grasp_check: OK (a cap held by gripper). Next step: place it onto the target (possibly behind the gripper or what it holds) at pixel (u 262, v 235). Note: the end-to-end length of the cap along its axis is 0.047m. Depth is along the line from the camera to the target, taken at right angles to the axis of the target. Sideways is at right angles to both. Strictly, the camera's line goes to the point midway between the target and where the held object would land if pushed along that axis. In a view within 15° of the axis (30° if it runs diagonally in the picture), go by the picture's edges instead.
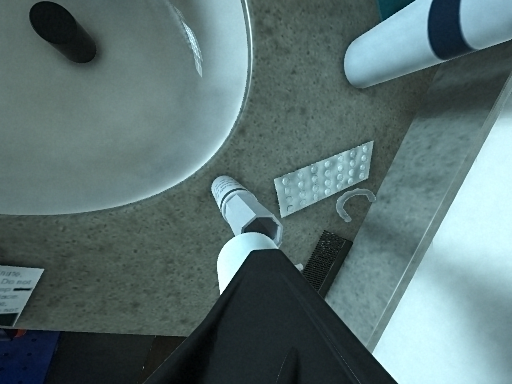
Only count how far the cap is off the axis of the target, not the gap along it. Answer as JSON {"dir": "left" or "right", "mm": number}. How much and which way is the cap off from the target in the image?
{"dir": "left", "mm": 12}
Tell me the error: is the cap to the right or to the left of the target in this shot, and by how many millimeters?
To the left, 12 millimeters
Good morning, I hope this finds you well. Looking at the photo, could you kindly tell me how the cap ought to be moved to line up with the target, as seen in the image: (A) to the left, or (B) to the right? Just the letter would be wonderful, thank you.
B
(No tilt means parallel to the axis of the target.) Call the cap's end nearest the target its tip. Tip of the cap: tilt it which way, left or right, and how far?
4° to the left
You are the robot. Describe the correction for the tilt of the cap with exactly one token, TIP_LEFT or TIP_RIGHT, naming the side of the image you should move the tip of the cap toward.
TIP_LEFT
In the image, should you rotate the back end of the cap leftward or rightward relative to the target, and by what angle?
Rightward, 4°
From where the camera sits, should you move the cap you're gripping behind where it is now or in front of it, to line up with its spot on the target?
In front
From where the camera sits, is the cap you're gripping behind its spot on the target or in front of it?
Behind
